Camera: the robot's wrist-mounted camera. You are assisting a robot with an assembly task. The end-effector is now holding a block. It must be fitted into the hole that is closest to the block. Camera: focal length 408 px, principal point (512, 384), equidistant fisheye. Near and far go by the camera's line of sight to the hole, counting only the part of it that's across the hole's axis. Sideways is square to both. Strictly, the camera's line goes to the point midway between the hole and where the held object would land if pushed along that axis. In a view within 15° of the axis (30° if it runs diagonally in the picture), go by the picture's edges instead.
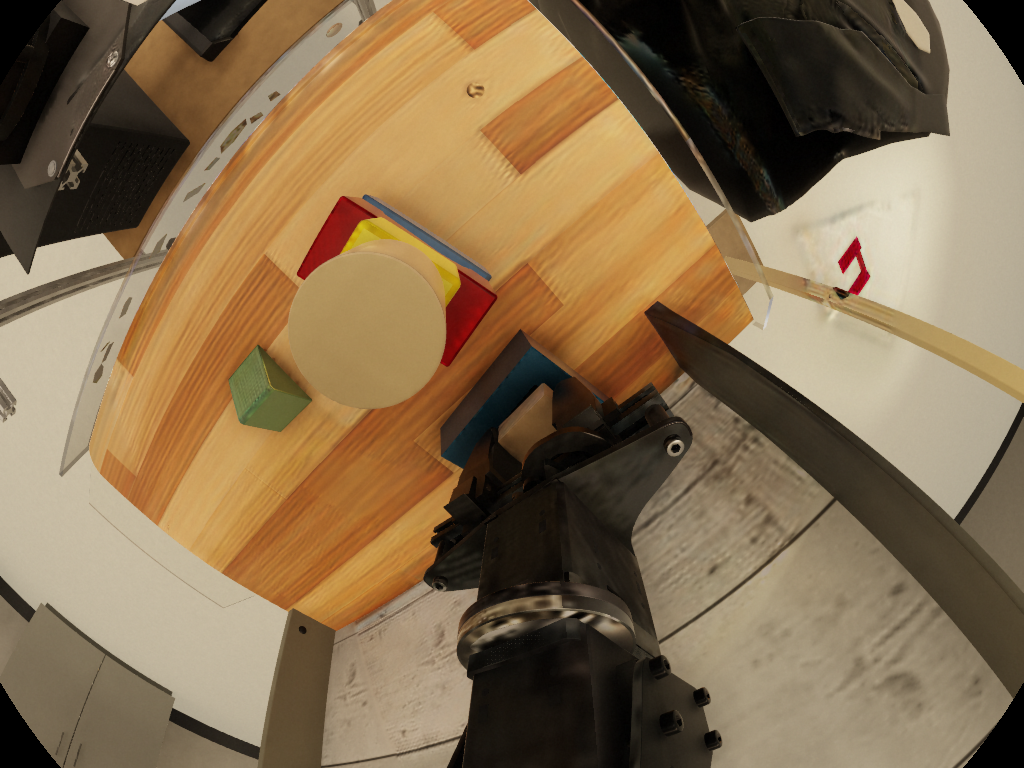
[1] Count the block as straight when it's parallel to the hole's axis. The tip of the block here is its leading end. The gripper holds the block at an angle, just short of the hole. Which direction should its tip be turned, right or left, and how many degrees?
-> Left, 10 degrees
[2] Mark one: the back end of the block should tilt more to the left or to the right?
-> right
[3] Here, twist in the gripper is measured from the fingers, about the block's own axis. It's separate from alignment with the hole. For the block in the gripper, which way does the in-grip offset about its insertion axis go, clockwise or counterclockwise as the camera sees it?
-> counterclockwise
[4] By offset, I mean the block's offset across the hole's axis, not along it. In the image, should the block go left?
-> Yes
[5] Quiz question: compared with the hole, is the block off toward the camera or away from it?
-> Toward it
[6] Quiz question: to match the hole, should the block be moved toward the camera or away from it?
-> Away from it
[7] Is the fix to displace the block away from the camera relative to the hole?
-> Yes
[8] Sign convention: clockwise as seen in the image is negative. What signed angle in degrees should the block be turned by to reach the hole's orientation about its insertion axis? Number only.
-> 2
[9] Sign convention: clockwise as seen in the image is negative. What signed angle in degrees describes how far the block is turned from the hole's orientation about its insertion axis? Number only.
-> -2
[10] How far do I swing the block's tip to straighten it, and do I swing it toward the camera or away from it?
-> 6°, toward the camera
